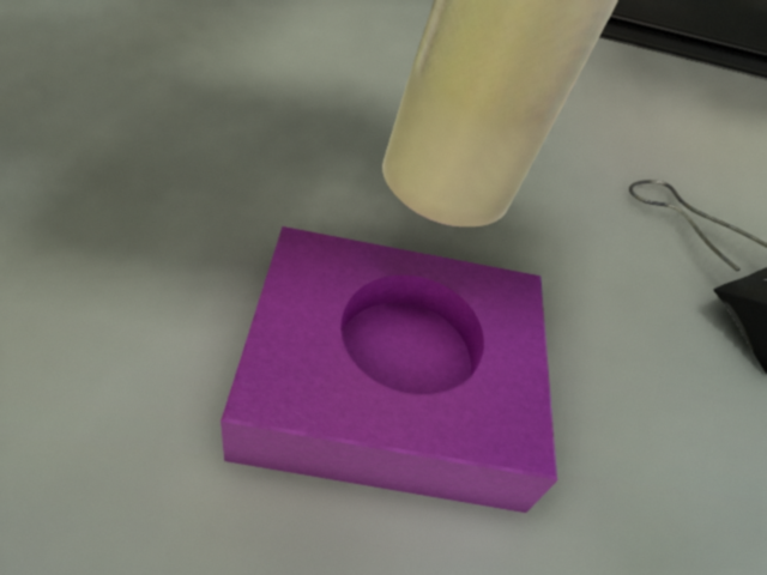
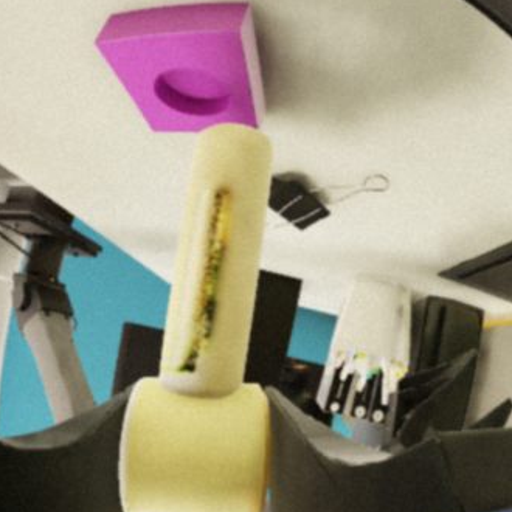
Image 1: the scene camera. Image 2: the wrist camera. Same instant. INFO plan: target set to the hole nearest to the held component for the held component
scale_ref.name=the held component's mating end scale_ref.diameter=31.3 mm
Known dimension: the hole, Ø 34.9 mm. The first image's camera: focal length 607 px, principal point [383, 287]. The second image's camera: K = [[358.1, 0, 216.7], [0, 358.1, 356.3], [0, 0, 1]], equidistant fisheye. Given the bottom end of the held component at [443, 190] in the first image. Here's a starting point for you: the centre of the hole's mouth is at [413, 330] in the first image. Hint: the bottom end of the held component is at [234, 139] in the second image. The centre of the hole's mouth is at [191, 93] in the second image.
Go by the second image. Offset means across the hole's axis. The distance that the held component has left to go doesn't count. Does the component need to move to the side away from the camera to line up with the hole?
Yes
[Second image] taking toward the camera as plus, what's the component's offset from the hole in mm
+8.0 mm
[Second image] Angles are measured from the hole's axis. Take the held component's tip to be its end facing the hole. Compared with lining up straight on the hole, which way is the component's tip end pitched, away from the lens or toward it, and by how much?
Toward the lens, 3.1°
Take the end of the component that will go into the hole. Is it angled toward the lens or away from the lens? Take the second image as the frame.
Toward the lens
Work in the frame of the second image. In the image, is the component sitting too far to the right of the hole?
Yes
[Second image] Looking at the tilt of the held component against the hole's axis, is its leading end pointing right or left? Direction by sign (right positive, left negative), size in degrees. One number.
-7.1
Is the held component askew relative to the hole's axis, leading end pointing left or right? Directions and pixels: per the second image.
Left
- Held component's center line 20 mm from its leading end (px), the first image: [473, 116]
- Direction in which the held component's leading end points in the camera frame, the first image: [-0.26, 0.68, 0.68]
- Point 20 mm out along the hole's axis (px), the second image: [180, 127]
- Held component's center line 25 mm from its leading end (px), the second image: [228, 194]
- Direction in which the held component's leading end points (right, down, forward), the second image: [0.10, -0.99, -0.11]
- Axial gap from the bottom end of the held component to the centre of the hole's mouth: 24.1 mm
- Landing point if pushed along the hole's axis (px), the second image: [245, 96]
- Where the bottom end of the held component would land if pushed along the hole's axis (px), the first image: [421, 259]
